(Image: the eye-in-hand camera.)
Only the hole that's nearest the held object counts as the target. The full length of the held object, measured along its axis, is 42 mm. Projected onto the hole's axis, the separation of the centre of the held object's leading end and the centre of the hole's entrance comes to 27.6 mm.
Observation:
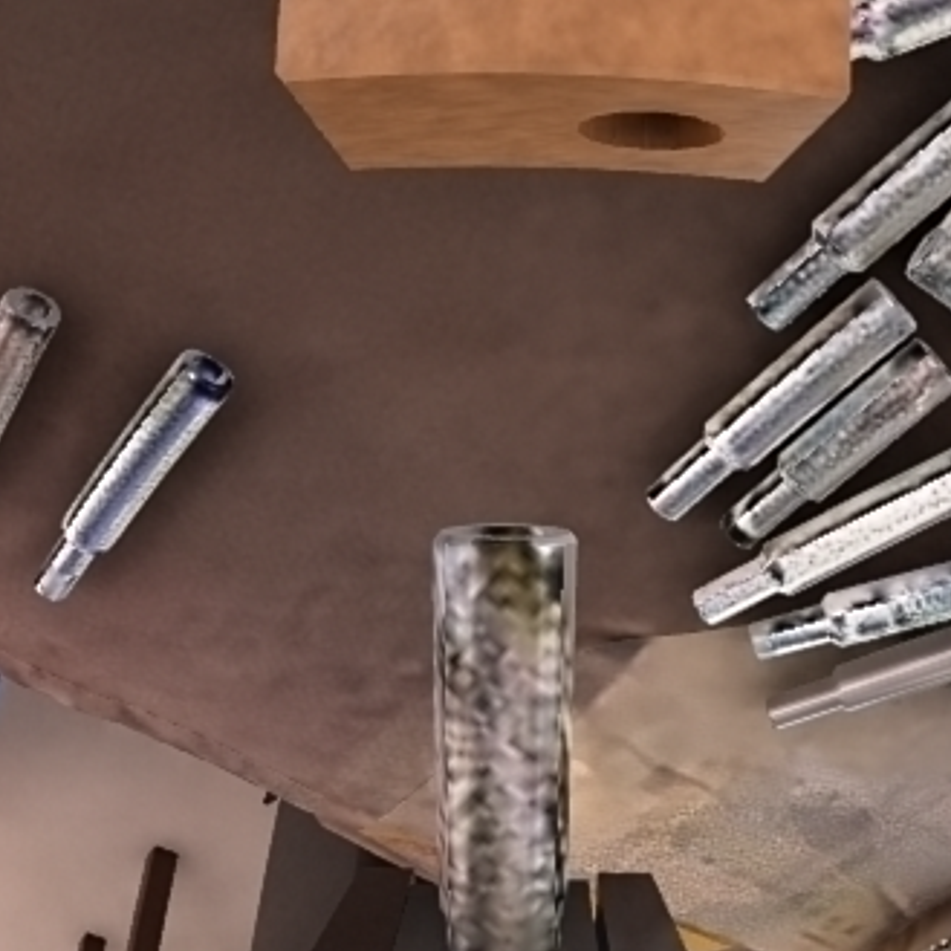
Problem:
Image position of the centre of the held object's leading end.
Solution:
(505, 531)

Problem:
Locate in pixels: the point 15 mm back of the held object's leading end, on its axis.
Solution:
(503, 759)

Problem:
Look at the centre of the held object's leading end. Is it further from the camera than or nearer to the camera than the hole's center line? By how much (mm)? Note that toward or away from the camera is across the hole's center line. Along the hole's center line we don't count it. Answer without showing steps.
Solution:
6.6 mm nearer

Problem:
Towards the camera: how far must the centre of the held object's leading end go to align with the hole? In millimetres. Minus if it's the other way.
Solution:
-6.6

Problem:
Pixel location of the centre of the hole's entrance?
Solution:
(651, 131)

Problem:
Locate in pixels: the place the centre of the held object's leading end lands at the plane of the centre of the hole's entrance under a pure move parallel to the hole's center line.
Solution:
(516, 99)

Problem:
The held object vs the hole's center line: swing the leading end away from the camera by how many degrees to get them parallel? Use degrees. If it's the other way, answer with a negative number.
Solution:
0.8

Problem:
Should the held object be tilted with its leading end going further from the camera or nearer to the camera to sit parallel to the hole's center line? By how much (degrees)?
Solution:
0.8° further
